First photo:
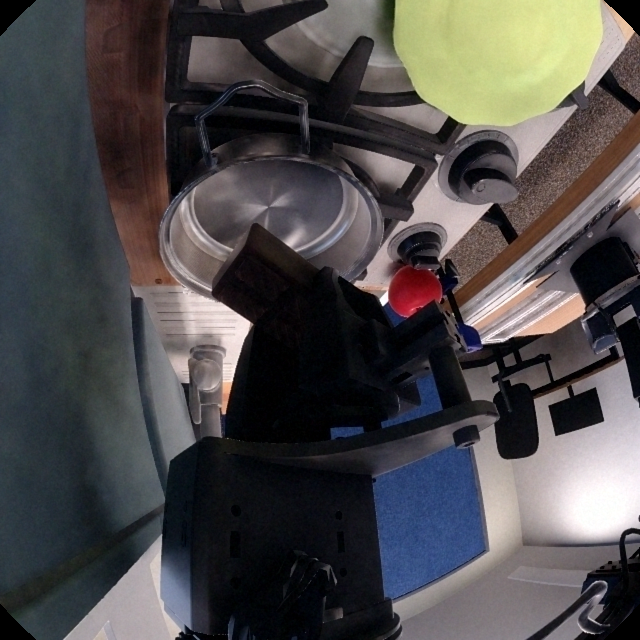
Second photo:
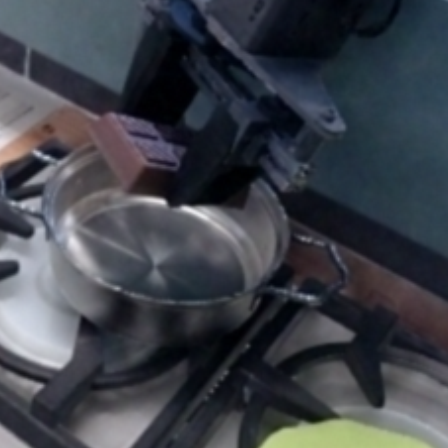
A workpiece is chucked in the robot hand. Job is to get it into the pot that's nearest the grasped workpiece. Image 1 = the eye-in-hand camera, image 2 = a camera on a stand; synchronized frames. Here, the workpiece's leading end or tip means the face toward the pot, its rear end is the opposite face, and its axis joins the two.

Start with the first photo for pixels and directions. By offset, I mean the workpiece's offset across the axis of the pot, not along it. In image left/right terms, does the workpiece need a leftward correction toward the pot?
Yes

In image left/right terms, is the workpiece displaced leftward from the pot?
No

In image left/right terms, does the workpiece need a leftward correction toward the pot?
Yes

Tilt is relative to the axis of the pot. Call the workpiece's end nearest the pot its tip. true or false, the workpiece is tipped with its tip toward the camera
false

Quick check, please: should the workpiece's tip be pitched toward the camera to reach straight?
Yes

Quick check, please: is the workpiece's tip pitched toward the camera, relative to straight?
No

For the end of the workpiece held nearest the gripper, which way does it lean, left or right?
left

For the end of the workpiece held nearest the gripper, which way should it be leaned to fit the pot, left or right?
right
